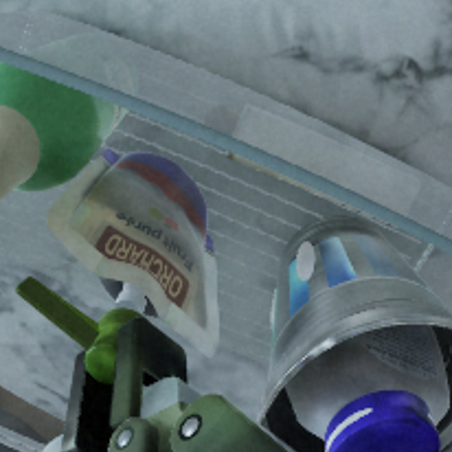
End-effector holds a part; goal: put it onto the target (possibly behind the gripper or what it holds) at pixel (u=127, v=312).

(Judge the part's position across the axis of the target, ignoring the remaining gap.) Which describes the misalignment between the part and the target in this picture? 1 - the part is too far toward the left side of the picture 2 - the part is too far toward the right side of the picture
2

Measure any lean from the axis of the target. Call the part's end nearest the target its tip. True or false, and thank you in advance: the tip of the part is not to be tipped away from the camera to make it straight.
True

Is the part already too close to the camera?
Yes

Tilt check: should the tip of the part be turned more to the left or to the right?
left

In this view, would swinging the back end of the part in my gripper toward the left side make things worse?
Yes
